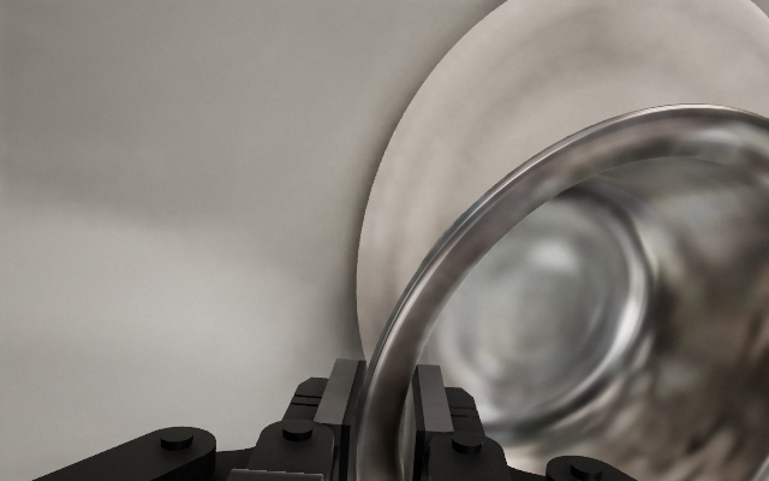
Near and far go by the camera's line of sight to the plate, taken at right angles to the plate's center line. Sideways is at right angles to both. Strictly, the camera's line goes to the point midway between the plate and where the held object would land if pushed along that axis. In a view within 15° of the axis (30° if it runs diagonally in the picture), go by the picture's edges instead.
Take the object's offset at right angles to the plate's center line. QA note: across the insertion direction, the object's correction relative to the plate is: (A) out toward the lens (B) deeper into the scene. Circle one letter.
B
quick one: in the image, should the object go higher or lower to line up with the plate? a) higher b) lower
a
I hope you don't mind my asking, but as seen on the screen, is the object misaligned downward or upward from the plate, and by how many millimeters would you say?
Downward, 28 mm
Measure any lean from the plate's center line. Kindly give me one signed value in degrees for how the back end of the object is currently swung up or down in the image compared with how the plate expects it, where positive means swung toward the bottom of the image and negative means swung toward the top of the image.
+6°
